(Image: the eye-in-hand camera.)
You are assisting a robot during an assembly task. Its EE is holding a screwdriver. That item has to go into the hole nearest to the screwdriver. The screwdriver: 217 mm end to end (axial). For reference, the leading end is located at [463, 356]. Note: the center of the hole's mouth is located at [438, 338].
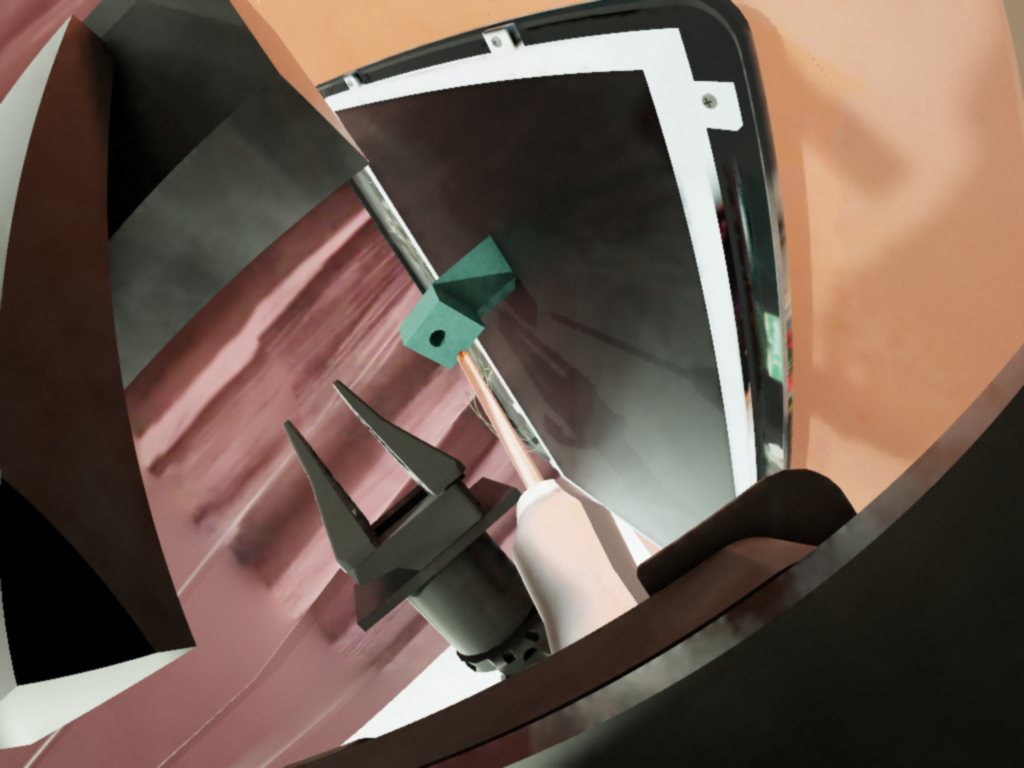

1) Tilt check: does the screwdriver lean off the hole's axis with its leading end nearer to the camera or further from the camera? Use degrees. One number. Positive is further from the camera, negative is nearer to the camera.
7
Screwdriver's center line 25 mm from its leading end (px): [475, 381]
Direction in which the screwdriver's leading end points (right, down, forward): [-0.29, -0.47, 0.83]
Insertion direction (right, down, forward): [-0.31, -0.57, 0.76]
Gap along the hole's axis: 22 mm
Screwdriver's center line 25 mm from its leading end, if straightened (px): [477, 387]
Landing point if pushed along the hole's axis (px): [452, 333]
